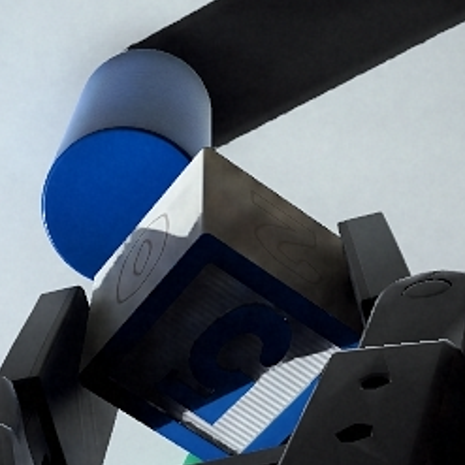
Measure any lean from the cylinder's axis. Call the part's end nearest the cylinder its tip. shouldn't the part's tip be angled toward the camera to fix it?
no
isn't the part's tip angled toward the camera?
yes
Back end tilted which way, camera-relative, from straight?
Away from the camera.
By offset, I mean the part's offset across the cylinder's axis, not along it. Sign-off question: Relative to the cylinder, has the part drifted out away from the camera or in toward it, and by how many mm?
Out away from the camera, 2 mm
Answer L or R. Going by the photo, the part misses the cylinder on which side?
R
